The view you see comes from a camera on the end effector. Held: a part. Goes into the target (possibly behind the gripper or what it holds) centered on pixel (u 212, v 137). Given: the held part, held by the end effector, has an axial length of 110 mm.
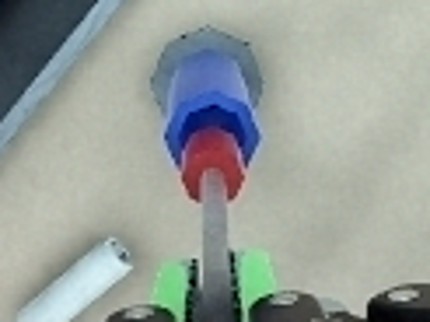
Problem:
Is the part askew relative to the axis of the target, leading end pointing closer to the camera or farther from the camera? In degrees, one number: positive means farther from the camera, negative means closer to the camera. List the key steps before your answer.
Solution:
If it were straight, the part would be seen about 18° from end-on
It's seen about 20° from end-on
Its rear end leans 20 - 18 = 2° farther from the camera, so its leading end points closer to the camera
Answer: -2
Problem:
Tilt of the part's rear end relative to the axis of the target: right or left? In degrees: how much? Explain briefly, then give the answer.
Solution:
Leading end at (211, 154)
50 mm back along its center line: (214, 219)
If it were straight, that would be at (216, 212)
The difference has a component of 2.6 px left
At about 3.77 px/mm, that's 2.6 / 3.77 = 0.7 mm
Its rear end leans asin(0.7 / 50) = 1° that way, so its leading end points right
Answer: Left, 1°
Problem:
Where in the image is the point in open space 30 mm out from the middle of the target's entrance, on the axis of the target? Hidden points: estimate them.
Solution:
(215, 167)
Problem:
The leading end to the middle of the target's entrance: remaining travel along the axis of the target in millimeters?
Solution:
Can't tell exactly from this far: probably 0 to 17 mm. A closer look would settle it.
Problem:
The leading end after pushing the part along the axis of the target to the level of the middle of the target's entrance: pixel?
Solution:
(211, 149)
